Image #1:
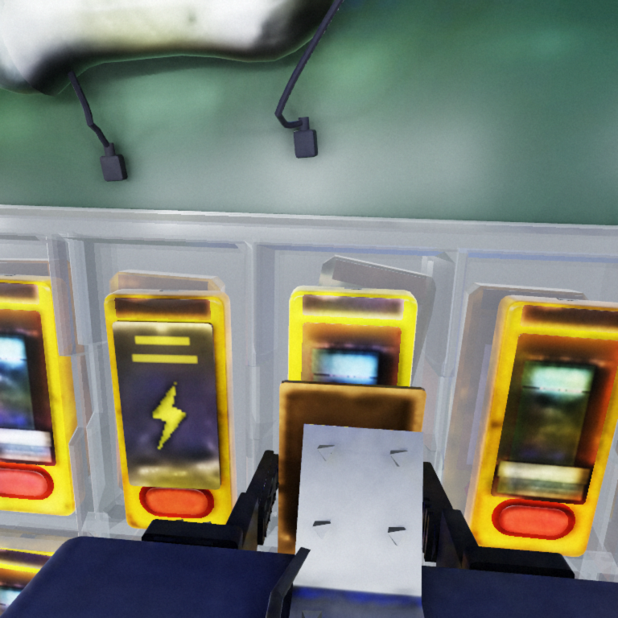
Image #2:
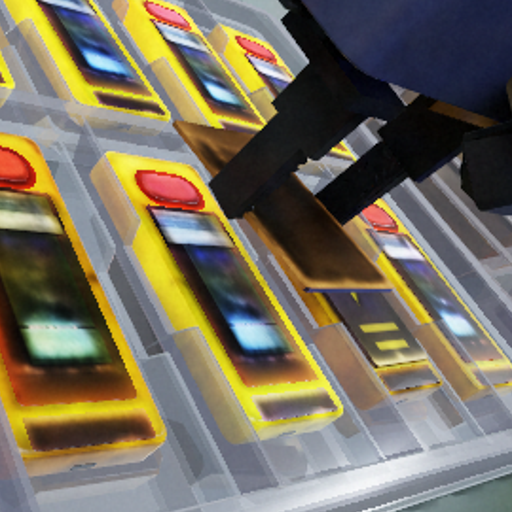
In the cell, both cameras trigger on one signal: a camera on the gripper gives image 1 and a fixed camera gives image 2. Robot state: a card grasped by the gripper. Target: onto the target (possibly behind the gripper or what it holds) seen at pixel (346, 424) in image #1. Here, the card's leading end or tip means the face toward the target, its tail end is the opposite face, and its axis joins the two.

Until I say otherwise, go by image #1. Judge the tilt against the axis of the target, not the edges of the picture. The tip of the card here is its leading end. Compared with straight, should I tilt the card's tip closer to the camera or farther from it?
Farther from the camera.
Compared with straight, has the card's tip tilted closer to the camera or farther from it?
Closer to the camera.
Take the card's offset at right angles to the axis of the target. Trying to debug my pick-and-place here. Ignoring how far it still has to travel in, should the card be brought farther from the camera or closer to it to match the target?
Closer
